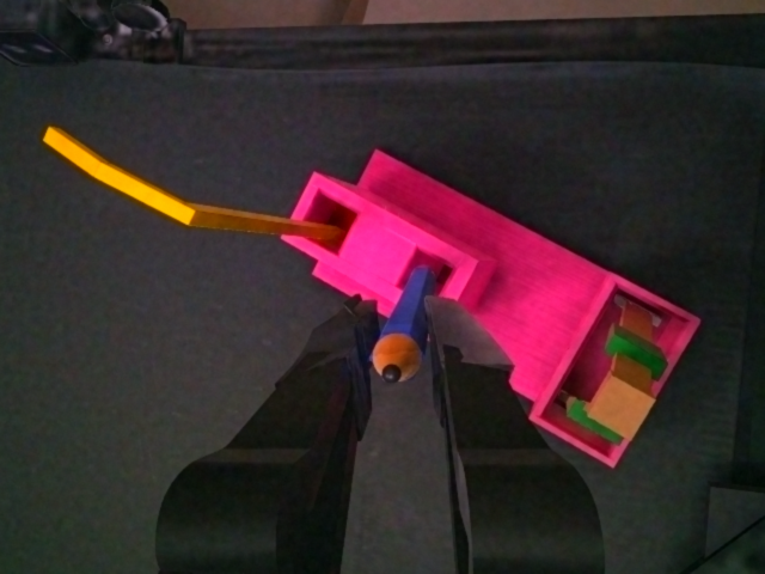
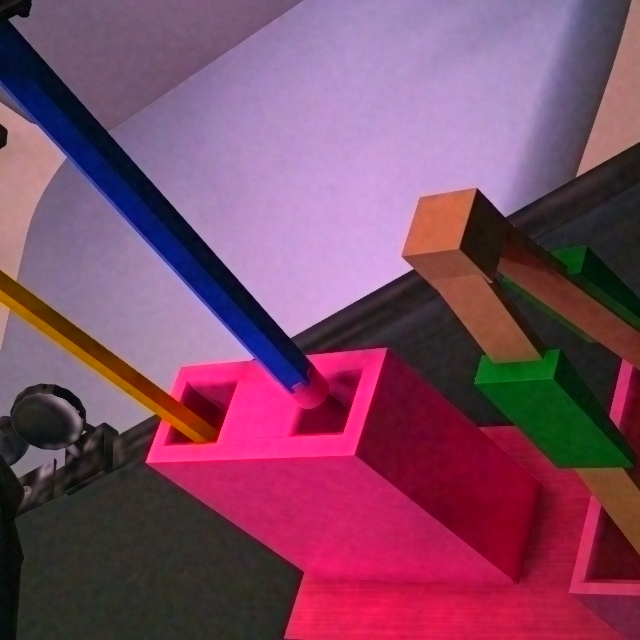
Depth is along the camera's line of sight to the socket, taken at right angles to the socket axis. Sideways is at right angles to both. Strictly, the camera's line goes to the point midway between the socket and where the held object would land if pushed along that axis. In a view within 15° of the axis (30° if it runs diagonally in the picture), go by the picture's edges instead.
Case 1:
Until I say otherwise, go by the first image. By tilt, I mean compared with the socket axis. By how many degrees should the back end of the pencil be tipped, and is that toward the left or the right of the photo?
9.4°, toward the left.
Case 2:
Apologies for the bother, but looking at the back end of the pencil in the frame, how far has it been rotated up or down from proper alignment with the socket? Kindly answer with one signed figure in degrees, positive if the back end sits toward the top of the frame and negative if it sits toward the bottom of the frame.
-4.4°
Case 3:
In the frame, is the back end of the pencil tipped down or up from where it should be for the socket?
down
